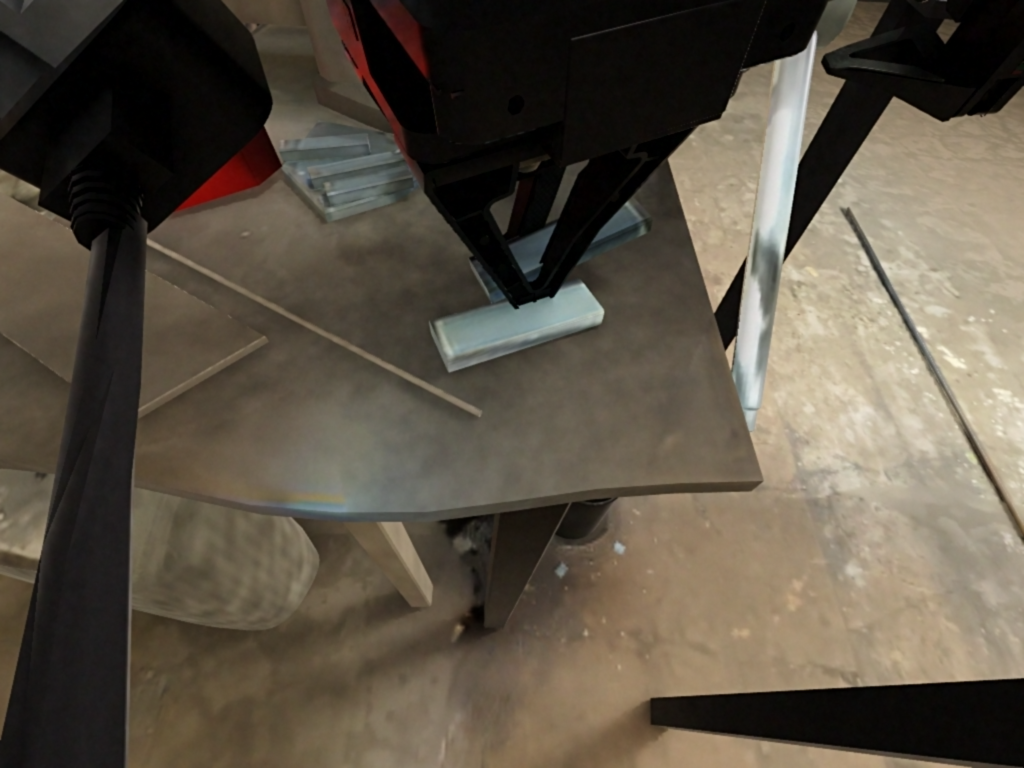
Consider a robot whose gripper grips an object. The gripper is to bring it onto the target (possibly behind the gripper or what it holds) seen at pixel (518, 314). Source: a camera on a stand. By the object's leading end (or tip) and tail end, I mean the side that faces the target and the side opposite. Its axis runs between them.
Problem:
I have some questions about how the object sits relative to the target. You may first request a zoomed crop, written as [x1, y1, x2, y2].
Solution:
[330, 20, 760, 450]
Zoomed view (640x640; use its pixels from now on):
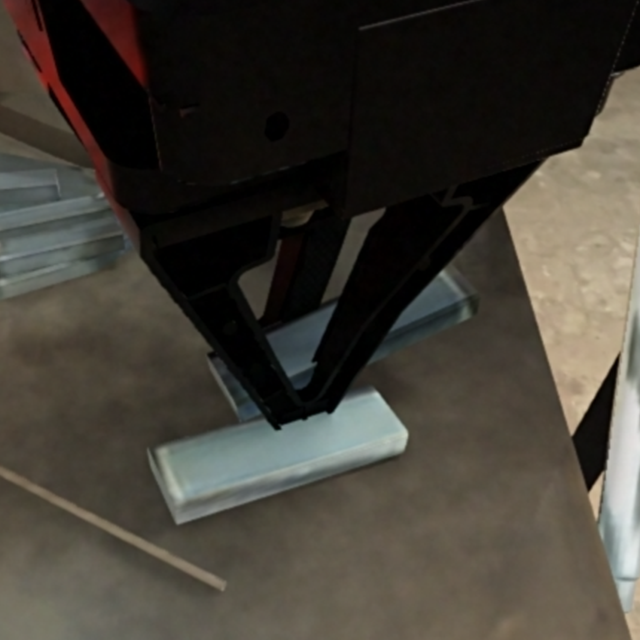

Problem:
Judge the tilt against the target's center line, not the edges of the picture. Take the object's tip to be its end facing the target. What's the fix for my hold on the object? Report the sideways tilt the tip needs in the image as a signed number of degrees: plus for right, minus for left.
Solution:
-9°

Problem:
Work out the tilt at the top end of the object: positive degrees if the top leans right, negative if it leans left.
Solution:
-9°

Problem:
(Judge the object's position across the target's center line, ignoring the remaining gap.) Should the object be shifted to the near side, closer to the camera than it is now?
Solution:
Yes

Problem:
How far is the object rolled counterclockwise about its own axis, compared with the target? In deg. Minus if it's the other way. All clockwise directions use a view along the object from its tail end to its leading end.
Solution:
1

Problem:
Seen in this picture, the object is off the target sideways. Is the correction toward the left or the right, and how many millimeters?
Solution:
Toward the left, 12 mm

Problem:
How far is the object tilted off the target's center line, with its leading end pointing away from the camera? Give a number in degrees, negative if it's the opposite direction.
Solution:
9
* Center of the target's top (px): [279, 438]
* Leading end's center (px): [342, 343]
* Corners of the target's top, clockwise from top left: [145, 443], [369, 381], [409, 433], [173, 506]
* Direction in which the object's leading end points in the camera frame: [0.13, 0.47, 0.88]
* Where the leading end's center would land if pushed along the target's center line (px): [337, 375]
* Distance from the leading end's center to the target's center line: 27 mm
